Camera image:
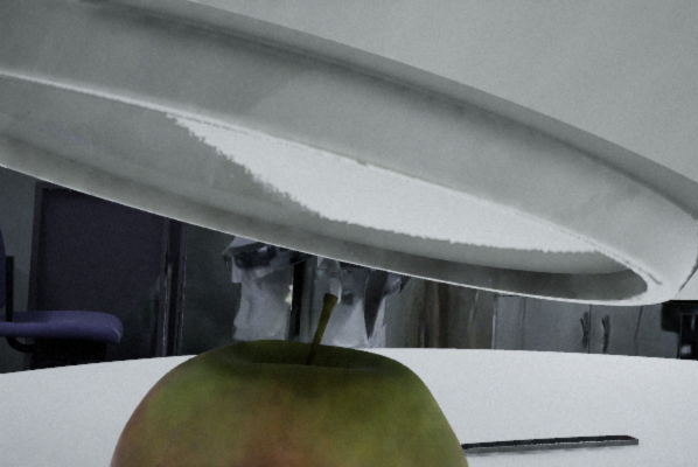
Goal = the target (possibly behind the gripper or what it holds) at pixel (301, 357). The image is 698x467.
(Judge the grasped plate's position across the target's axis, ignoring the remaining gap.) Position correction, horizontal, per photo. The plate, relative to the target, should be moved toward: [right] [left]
Right
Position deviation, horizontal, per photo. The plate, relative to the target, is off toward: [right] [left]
Left
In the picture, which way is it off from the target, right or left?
left
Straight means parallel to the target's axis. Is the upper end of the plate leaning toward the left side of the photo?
No
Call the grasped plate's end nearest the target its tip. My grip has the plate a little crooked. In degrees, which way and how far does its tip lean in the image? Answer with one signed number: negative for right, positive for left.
11°
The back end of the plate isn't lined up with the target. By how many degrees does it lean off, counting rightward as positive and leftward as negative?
+11°
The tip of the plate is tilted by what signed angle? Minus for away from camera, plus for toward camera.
+4°
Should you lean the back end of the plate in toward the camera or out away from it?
toward
